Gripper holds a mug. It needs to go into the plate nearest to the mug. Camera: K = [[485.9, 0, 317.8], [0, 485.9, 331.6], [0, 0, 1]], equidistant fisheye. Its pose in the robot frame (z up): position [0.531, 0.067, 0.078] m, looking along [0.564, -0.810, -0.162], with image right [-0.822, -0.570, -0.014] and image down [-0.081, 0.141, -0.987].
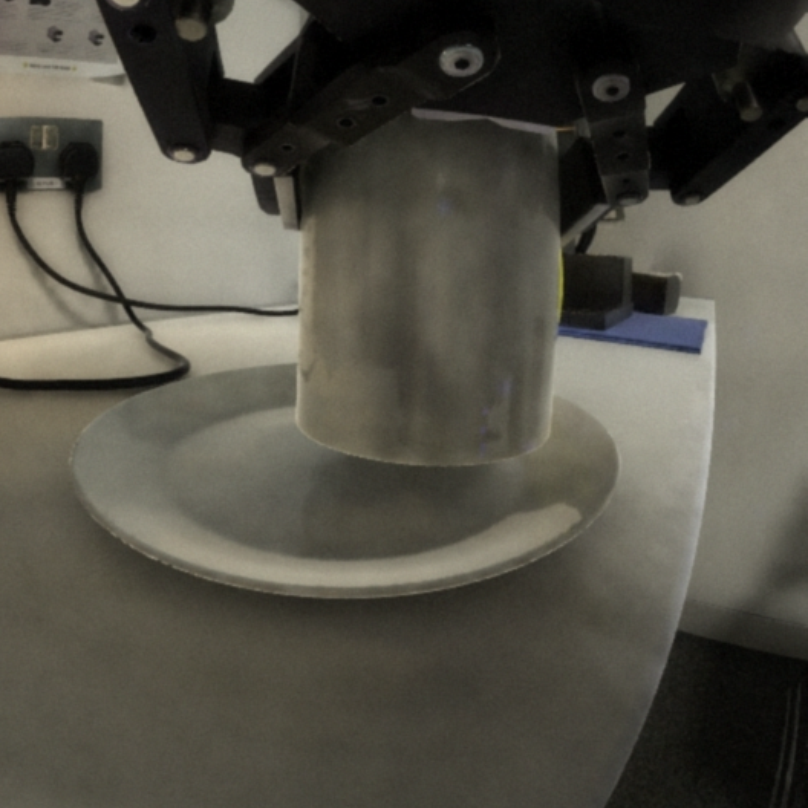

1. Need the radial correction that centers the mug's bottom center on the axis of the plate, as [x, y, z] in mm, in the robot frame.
[29.5, 0.2, 0.0]
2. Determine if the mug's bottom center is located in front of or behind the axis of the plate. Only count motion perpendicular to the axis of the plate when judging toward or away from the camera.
In front
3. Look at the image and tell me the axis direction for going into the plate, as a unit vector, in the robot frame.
[0.00, 0.00, -1.00]
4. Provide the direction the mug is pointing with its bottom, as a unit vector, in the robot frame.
[-0.02, 0.08, -1.00]
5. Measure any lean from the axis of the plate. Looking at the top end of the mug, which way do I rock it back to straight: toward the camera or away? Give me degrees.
Toward the camera, 5°
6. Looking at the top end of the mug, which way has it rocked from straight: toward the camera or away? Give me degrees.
Away from the camera, 5°
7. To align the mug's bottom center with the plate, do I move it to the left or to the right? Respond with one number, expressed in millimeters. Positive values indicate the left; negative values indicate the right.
26.4
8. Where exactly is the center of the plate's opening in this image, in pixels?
[345, 419]
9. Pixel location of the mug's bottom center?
[423, 423]
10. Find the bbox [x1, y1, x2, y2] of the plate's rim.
[78, 362, 612, 583]
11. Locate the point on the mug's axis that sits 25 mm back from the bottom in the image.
[427, 346]
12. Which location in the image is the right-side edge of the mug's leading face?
[543, 424]
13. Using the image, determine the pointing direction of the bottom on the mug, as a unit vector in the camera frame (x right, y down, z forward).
[-0.02, 1.00, 0.08]
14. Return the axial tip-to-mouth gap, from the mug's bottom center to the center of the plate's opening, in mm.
3.9
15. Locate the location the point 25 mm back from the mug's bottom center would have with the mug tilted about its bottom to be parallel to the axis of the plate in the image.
[426, 347]
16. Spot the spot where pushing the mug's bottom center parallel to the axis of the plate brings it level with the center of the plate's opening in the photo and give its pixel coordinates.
[422, 434]
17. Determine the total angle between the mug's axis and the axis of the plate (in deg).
5
